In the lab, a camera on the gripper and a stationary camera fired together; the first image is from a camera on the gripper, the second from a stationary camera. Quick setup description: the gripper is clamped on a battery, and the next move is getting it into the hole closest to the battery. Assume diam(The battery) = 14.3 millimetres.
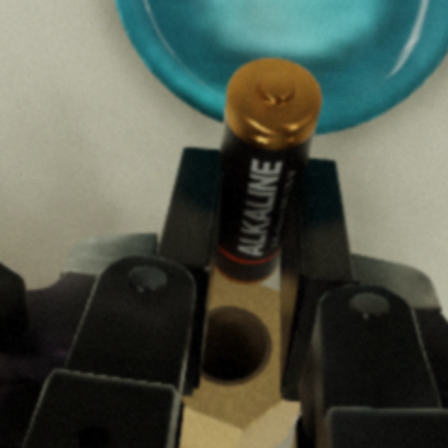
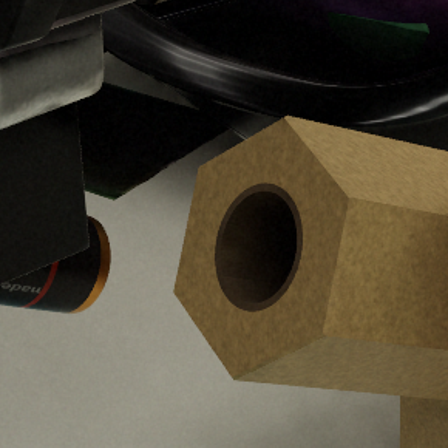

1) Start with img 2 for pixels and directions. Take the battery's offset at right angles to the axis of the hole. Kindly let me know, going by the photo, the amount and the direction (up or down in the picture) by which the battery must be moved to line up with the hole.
Up, 6.4 mm
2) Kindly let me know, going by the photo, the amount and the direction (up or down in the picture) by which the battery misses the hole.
Down, 6.4 mm
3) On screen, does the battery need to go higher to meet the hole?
Yes
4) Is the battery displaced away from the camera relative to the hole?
Yes
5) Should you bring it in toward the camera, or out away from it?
In toward the camera
